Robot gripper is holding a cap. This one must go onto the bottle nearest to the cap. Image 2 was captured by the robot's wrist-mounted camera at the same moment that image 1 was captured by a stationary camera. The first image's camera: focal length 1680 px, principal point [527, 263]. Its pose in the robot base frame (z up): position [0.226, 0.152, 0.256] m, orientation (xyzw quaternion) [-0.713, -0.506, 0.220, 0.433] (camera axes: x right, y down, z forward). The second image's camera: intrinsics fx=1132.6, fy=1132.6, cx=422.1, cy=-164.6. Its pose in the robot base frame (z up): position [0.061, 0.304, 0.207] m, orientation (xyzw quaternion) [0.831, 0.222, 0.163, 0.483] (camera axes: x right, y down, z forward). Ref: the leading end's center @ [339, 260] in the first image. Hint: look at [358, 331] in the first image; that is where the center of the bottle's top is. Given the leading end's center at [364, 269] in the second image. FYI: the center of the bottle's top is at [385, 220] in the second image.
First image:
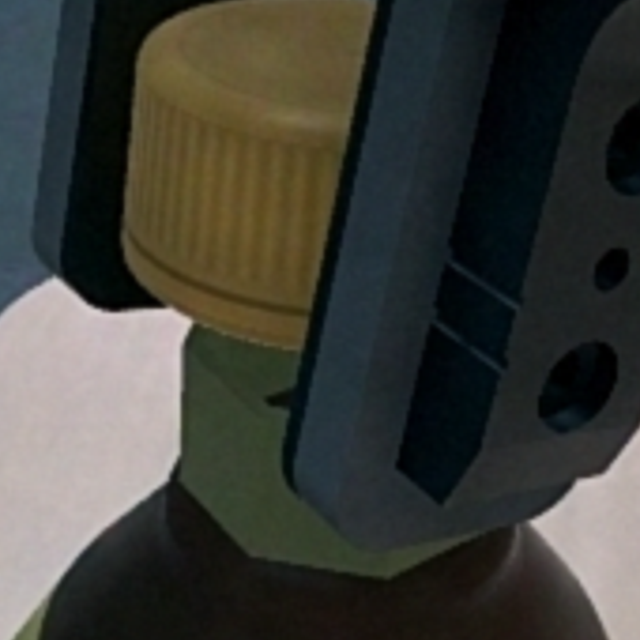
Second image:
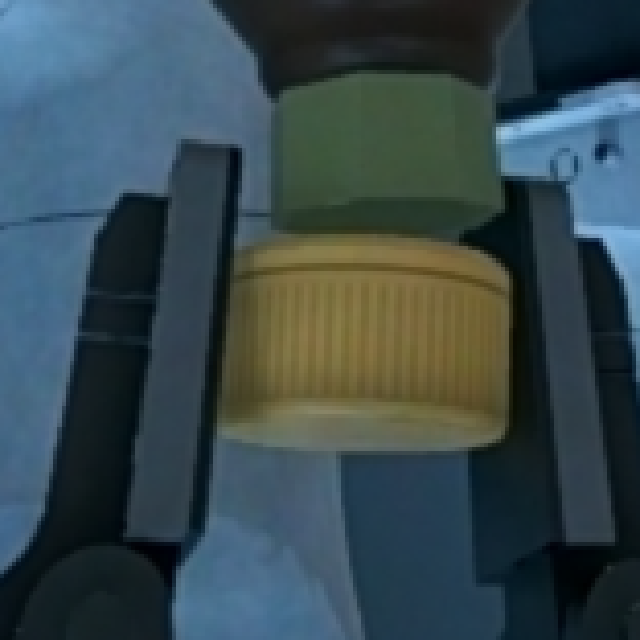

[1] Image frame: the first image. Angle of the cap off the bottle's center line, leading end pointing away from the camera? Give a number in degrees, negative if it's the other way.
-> -7
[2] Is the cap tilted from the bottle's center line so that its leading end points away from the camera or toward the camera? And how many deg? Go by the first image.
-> 7° toward
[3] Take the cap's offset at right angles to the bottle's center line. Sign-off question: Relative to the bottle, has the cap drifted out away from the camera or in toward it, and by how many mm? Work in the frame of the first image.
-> Out away from the camera, 1.8 mm
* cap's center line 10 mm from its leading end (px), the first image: [349, 136]
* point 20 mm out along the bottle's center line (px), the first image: [379, 96]
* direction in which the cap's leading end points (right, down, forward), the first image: [-0.12, 0.90, 0.42]
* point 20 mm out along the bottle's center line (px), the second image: [393, 420]
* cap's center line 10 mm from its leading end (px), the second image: [359, 369]
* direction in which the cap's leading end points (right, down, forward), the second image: [0.02, -0.83, 0.56]
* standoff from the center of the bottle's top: 5.1 mm
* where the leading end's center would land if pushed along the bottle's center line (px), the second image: [362, 221]
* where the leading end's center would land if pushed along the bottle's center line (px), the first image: [335, 316]
